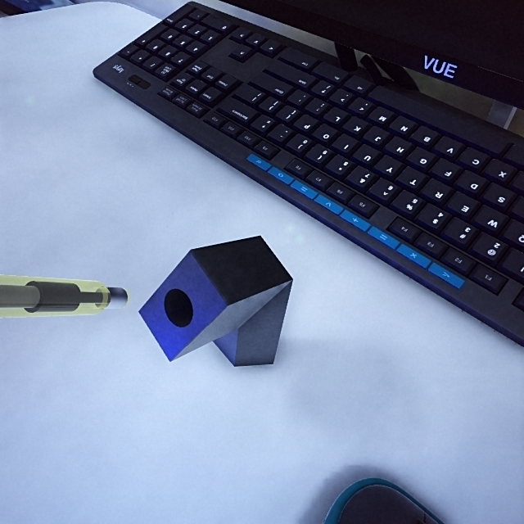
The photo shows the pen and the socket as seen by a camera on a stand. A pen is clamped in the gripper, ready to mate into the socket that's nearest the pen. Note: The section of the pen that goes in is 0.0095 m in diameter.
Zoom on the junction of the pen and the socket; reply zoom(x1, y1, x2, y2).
zoom(0, 160, 230, 390)
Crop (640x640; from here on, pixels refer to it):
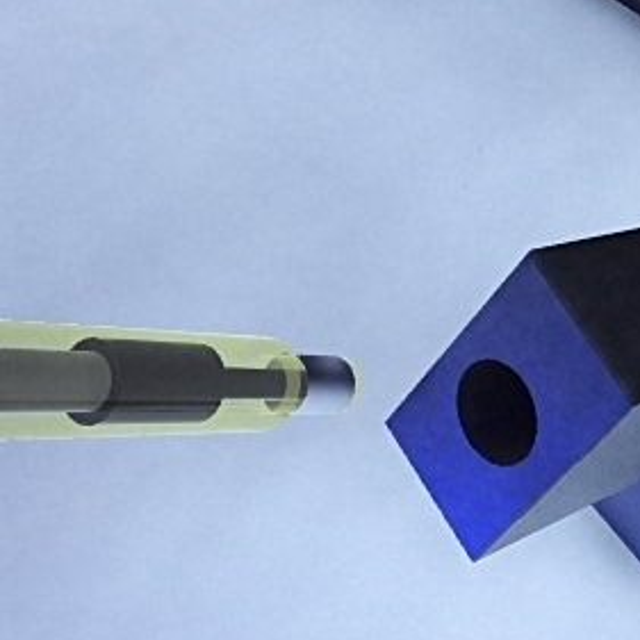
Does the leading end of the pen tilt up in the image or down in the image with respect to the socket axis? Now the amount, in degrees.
11 degrees down
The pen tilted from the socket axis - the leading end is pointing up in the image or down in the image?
down
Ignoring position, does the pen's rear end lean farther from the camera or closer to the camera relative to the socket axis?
closer
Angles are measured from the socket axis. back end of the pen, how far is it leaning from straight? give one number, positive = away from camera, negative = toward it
-14°
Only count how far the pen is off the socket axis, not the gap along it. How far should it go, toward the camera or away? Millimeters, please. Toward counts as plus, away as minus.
+1.2 mm
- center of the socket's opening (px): [495, 412]
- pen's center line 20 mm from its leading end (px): [193, 383]
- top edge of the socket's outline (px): [479, 359]
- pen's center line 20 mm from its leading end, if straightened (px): [169, 434]
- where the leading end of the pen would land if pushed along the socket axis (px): [468, 349]
